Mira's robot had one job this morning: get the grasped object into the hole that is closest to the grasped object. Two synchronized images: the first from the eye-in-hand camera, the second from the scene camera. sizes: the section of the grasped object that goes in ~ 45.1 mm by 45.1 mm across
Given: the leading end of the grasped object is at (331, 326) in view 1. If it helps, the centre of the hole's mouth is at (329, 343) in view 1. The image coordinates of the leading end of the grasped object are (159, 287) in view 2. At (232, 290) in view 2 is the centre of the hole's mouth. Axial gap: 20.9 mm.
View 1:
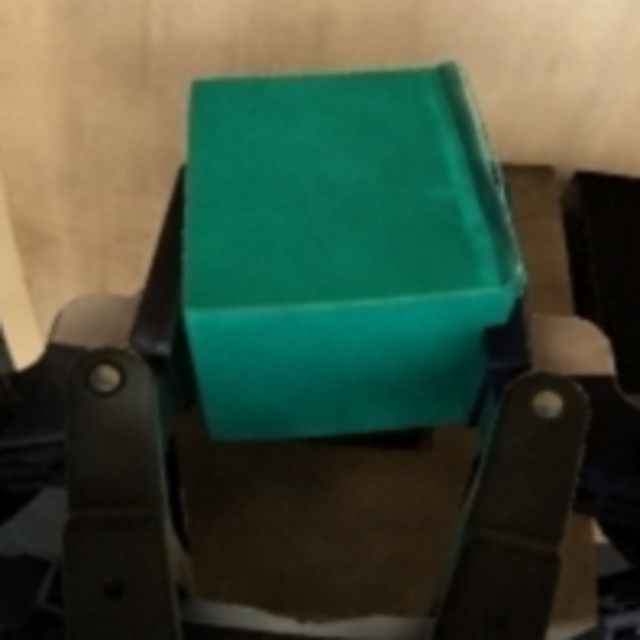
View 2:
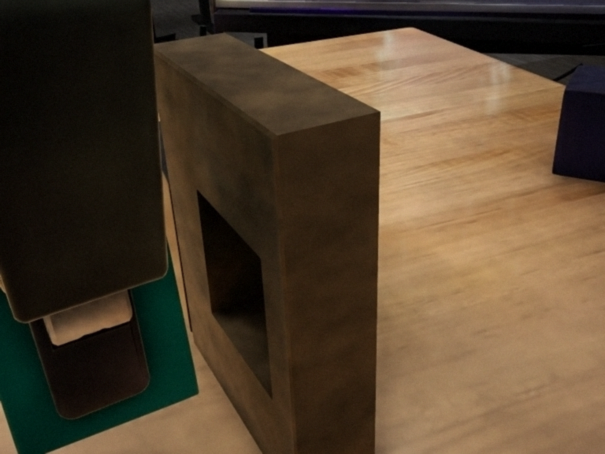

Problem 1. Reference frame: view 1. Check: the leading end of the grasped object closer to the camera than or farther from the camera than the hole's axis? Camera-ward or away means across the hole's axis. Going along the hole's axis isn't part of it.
closer
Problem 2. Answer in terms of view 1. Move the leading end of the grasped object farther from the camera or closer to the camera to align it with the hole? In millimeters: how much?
8.2 mm farther
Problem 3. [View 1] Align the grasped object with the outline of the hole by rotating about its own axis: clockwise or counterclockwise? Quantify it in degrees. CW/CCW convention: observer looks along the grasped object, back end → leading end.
11° clockwise
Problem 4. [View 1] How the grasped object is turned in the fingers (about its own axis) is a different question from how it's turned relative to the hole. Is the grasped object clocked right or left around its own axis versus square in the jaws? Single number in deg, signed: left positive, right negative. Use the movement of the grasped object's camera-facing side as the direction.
-9
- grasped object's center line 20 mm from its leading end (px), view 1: (335, 267)
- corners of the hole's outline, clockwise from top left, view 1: (237, 244), (441, 263), (438, 451), (196, 427)
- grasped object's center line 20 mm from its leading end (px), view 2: (85, 310)
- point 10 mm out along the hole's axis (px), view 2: (200, 300)
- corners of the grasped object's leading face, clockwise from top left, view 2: (122, 193), (166, 231), (200, 395), (153, 329)
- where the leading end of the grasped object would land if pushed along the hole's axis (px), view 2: (229, 266)
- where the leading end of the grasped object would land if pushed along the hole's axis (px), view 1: (326, 376)
